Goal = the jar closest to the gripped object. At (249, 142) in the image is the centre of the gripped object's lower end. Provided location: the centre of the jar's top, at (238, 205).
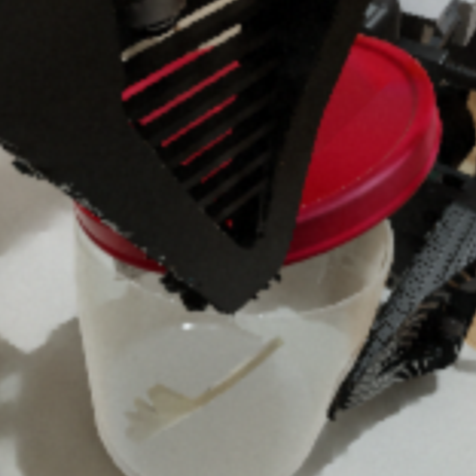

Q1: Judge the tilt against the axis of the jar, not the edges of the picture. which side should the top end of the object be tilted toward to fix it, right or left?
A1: right
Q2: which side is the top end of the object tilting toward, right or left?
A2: left
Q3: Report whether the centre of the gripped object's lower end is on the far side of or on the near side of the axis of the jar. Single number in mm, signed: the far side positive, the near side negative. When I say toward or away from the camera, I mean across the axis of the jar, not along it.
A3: 0
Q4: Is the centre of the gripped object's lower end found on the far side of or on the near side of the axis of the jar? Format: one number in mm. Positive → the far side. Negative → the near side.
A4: 0
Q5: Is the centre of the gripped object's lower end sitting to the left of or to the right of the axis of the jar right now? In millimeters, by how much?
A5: 0 mm
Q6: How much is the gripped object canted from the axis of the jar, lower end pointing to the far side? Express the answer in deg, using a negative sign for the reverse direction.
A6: 8.9
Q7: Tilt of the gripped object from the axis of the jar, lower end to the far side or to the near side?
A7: Far side
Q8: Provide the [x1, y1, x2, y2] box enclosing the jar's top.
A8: [75, 136, 394, 317]
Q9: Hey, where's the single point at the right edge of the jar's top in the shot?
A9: (393, 229)
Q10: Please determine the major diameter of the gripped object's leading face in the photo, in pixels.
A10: 375
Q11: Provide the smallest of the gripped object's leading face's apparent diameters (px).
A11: 208
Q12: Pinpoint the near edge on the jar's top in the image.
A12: (221, 315)
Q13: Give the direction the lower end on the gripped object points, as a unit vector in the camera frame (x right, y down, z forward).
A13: [0.22, 0.78, 0.58]
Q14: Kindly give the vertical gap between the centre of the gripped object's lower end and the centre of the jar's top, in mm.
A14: 21
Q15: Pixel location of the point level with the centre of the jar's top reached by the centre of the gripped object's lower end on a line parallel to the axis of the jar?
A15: (239, 206)
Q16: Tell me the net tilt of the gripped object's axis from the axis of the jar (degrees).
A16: 21.8
